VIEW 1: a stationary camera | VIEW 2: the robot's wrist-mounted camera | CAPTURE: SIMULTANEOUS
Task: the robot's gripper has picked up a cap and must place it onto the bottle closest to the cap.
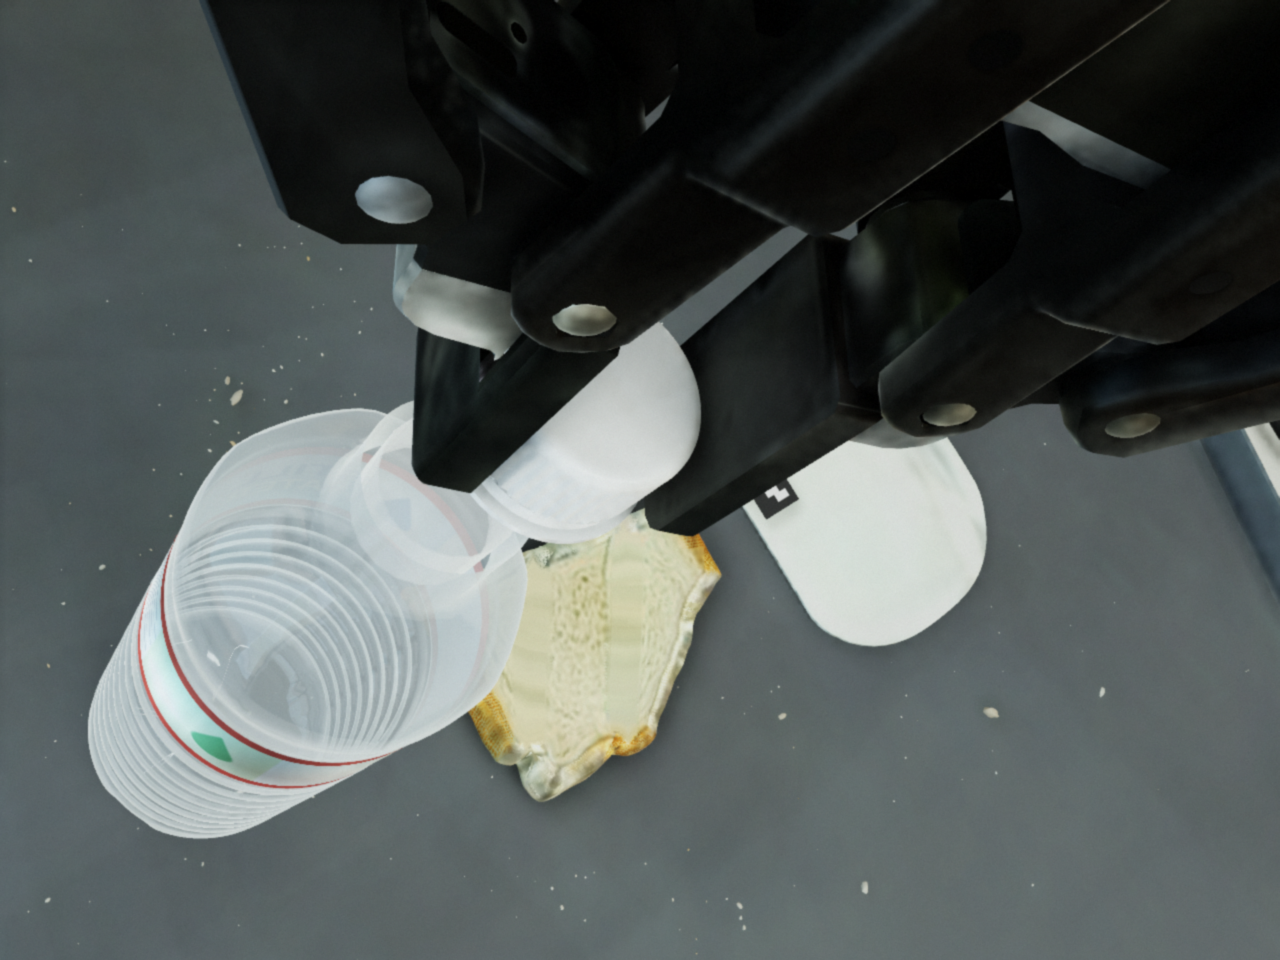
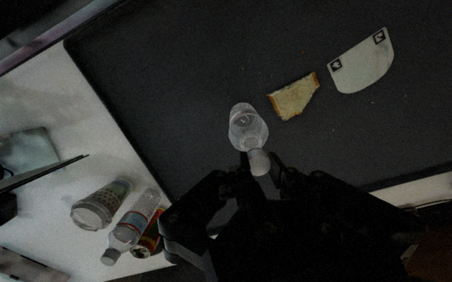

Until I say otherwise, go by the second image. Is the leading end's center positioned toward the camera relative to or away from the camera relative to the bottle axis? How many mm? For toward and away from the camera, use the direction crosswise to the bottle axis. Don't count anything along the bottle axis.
Away, 4.7 mm
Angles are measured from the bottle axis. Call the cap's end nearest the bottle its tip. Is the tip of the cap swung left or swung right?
It's swung left.
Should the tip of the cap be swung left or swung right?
It should be swung right.
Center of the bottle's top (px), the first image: [453, 483]
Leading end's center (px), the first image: [546, 439]
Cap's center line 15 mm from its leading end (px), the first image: [604, 388]
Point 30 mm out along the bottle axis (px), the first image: [540, 397]
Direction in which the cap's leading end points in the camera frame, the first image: [-0.50, 0.36, 0.79]
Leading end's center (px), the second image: [256, 158]
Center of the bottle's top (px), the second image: [251, 145]
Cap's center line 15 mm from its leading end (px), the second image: [258, 165]
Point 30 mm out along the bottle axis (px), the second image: [254, 155]
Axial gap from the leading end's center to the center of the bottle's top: 27.8 mm
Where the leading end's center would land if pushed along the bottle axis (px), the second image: [252, 148]
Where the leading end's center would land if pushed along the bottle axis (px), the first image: [464, 513]
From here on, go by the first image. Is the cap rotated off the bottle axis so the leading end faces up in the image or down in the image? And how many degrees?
Down, 1°
